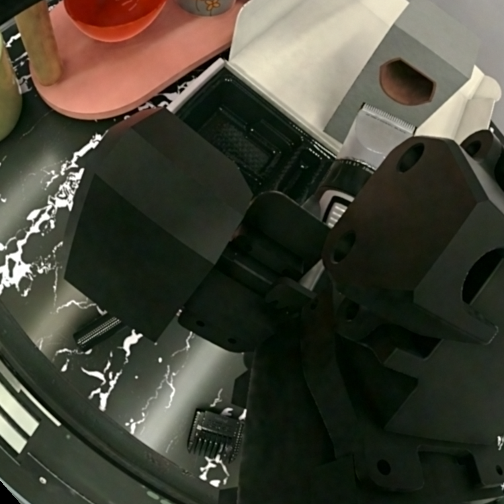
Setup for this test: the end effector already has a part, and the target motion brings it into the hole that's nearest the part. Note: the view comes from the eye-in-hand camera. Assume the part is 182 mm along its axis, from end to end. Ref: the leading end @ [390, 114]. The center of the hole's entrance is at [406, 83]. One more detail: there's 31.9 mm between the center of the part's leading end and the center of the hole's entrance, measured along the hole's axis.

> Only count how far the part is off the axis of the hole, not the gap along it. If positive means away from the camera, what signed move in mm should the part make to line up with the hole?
-5 mm
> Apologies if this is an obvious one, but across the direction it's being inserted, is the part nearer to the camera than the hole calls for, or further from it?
further
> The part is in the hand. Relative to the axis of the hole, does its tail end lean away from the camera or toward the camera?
Away
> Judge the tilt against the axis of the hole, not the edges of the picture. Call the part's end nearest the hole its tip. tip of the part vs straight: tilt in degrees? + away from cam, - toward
-3.3°
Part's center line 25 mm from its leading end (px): [378, 139]
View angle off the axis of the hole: 39.4 deg
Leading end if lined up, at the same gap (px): [392, 109]
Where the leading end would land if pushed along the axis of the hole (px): [404, 87]
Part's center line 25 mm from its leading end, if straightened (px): [378, 138]
